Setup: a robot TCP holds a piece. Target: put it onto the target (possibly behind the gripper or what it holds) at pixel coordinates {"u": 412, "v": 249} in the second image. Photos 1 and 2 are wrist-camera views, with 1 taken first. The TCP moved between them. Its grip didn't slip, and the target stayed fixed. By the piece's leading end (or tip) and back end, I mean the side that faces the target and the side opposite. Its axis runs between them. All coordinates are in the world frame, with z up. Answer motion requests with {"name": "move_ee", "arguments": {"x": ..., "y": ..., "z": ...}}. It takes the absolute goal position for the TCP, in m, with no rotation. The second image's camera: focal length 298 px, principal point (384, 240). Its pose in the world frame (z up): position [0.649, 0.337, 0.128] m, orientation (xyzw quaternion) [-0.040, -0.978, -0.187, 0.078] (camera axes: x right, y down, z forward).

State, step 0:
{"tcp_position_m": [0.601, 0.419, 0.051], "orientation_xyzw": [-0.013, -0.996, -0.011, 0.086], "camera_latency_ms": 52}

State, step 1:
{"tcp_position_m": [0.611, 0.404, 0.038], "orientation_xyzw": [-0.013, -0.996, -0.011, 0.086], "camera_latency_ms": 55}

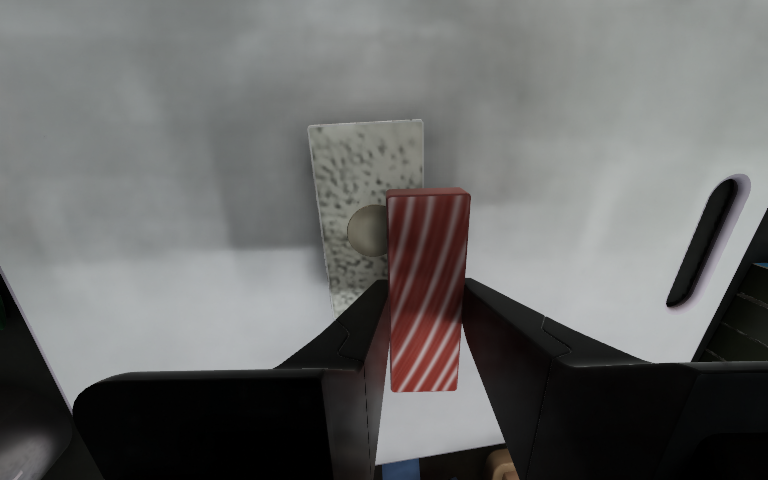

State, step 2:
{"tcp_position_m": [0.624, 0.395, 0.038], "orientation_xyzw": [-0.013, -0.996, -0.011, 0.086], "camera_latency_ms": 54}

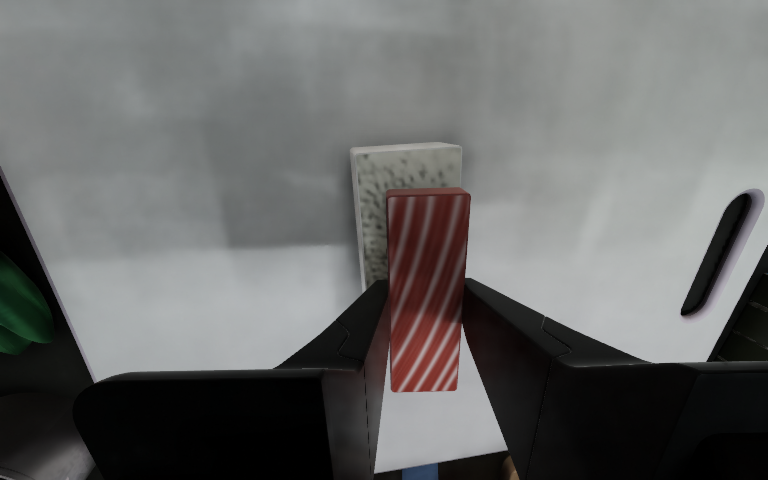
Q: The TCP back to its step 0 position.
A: {"name": "move_ee", "arguments": {"x": 0.601, "y": 0.419, "z": 0.051}}
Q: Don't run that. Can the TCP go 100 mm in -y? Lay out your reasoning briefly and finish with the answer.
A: Now at [0.624, 0.395, 0.038]
Move by [0.000, -0.100, 0.000]
x: 0.624 + 0.000 = 0.624
y: 0.395 - 0.100 = 0.295
z: 0.038 + 0.000 = 0.038
Final answer: {"name": "move_ee", "arguments": {"x": 0.624, "y": 0.295, "z": 0.038}}
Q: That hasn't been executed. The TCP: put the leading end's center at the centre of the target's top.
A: {"name": "move_ee", "arguments": {"x": 0.626, "y": 0.381, "z": 0.032}}
